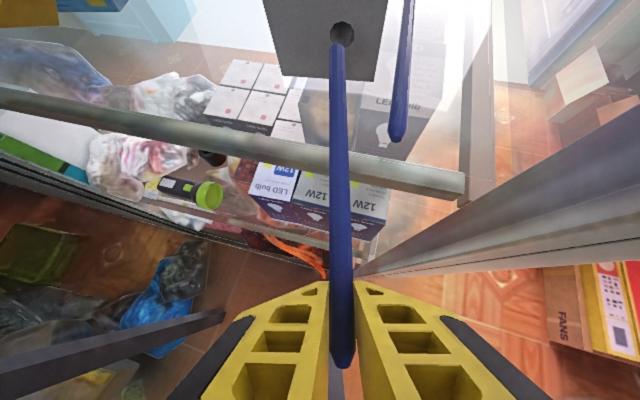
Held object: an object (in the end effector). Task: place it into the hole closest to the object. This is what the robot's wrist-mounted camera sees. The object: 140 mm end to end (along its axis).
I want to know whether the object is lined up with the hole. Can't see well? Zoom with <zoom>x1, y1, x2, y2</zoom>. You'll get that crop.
<zoom>270, 0, 400, 130</zoom>
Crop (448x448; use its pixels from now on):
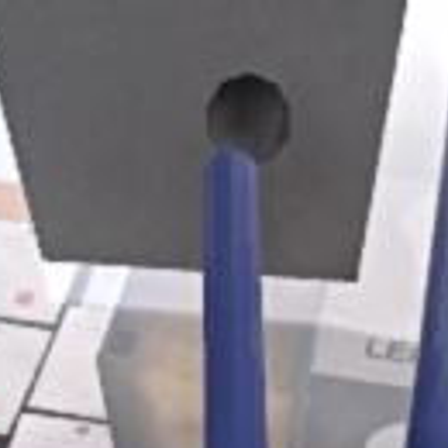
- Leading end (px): [230, 174]
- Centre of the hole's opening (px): [248, 122]
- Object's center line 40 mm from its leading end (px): [235, 431]
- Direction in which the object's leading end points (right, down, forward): [0.00, -0.99, 0.17]
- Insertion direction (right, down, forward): [0.19, -0.92, 0.34]
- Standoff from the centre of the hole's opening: 20.0 mm
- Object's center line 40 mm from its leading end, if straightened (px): [179, 391]
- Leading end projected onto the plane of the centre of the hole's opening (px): [250, 86]
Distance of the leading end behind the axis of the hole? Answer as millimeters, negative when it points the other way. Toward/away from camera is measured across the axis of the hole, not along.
-5.2
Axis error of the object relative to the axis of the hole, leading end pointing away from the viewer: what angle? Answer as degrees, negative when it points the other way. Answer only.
-9
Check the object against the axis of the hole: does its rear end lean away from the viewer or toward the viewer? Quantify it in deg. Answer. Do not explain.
Away, 9 degrees
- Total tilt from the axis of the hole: 15 degrees
